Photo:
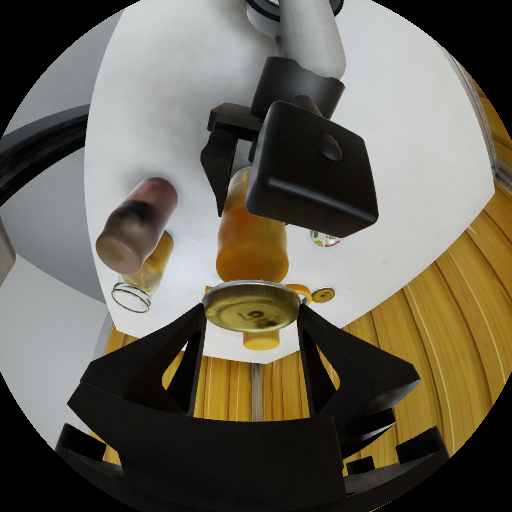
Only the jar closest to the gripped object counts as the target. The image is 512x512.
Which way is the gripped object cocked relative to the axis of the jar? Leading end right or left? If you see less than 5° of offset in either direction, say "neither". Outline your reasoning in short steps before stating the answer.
Leading end at (251, 304)
10 mm back along its center line: (251, 320)
If it were straight, that would be at (251, 319)
The difference has a component of 0.2 px left
At about 1.75 px/mm, that's 0.2 / 1.75 = 0.1 mm
Its tail end leans asin(0.1 / 10) = 1° that way, so its leading end points right
=> neither
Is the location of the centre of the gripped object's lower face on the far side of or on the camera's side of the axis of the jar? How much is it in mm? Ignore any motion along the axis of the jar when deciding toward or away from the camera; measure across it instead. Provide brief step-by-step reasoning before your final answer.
Leading end at (251, 304), jar at (252, 273)
Gap along the axis ≈ 26.3 mm
Pushed straight on, it lands at (251, 271)
Its miss has a component of 2.1 px towards the camera
Scale that way ≈ 0.93 px/mm
Offset = 2.1 / 0.93 = 2.3 mm
=> 2.3 mm to the camera's side
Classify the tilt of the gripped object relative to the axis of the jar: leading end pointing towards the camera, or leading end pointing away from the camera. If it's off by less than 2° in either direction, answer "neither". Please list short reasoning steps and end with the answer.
If it were straight, the gripped object would be seen about 60° from end-on
It's seen about 64° from end-on
Its tail end leans 64 - 60 = 4° away from the camera, so its leading end points towards the camera
=> Towards
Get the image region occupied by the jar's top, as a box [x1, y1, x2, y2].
[217, 248, 286, 292]
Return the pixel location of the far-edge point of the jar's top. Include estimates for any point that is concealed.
(252, 292)
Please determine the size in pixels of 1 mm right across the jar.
1.4
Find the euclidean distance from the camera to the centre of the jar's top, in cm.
13.4 cm
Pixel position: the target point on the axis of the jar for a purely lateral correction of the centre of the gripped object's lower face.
(252, 306)
